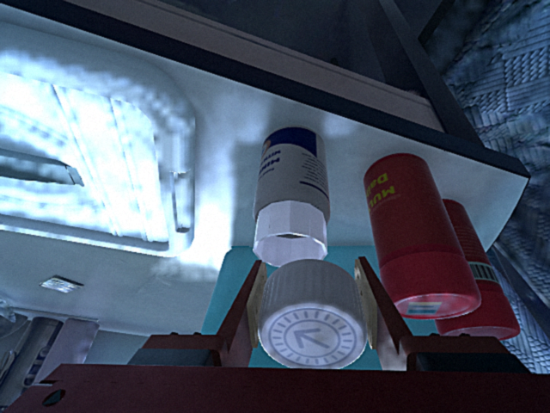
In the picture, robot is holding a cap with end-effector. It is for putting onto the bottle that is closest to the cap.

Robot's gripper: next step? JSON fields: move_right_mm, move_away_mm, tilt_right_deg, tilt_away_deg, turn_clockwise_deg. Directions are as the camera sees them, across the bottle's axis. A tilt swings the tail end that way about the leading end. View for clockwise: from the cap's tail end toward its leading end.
{"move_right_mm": -11.1, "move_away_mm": -0.4, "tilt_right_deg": 1, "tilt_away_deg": 25, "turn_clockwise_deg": 0}

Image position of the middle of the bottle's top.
(289, 252)

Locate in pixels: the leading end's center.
(310, 296)

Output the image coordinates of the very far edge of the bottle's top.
(290, 268)

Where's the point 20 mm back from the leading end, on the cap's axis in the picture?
(311, 331)

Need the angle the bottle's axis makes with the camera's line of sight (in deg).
62°

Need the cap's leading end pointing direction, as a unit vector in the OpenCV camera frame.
[0.10, -0.45, 0.89]

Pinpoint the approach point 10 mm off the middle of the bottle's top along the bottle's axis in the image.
(289, 269)

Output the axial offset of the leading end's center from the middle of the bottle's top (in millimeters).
24 mm

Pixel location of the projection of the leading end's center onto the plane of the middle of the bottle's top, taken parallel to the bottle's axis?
(310, 253)

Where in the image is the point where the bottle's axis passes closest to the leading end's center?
(287, 295)

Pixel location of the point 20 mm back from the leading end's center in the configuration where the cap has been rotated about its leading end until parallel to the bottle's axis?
(311, 341)

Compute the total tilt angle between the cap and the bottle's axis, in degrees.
25°
